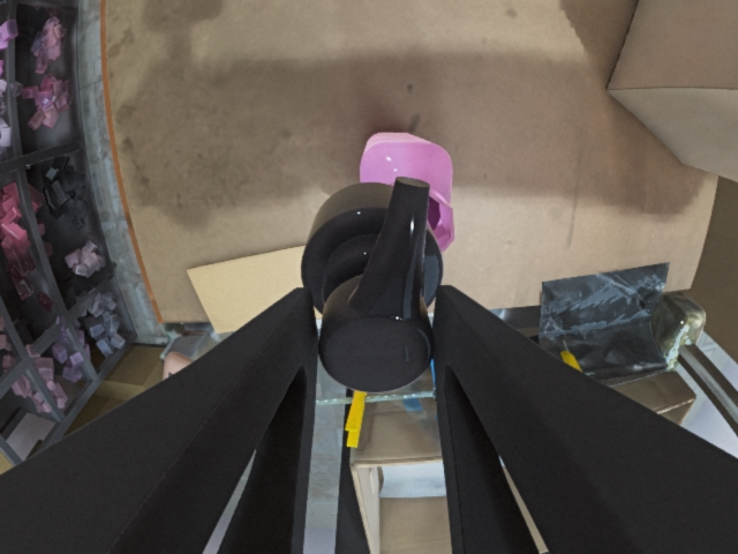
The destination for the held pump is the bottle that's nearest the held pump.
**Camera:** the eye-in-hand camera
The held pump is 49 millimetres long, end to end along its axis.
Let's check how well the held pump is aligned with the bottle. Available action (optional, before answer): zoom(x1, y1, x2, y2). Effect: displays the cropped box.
zoom(210, 120, 510, 420)
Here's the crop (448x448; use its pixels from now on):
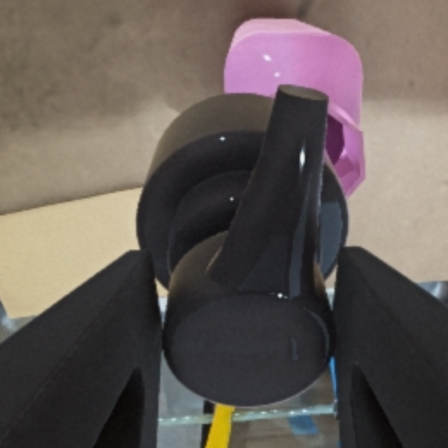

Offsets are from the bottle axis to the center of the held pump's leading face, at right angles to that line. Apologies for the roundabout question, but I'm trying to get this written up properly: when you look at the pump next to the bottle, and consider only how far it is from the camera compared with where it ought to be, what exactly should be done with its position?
Move it farther from the camera

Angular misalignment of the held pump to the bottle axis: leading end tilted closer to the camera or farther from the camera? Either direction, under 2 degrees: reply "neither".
closer

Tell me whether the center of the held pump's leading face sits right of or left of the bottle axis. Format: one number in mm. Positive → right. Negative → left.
-15

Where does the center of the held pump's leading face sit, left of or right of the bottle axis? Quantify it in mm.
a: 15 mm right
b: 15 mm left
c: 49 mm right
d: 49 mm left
b
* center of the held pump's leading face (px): [240, 178]
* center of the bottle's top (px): [307, 163]
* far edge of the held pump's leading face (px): [256, 252]
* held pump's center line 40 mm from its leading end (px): [247, 307]
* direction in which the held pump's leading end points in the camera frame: [-0.02, -0.51, 0.86]
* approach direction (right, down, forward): [0.00, -0.45, 0.89]
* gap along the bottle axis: 20 mm
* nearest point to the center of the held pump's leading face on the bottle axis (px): [319, 194]
